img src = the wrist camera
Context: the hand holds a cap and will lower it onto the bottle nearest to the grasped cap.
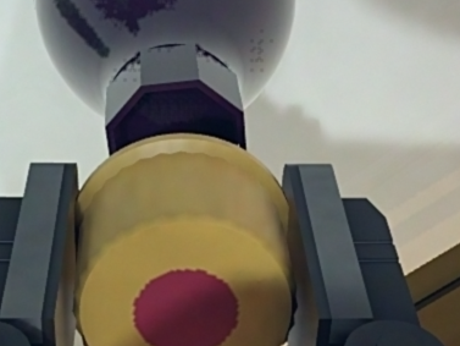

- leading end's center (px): (180, 233)
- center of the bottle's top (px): (177, 146)
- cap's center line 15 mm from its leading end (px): (184, 291)
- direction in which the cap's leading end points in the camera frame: [-0.04, -0.50, 0.87]
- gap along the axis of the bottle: 32.9 mm
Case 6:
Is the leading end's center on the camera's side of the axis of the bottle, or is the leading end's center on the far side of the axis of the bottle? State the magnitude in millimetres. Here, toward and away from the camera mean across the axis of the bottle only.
camera's side, 2.5 mm
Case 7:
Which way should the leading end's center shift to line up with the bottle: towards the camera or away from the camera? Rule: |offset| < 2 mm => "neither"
away
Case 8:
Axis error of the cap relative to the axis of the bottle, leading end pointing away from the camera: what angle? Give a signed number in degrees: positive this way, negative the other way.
0.5
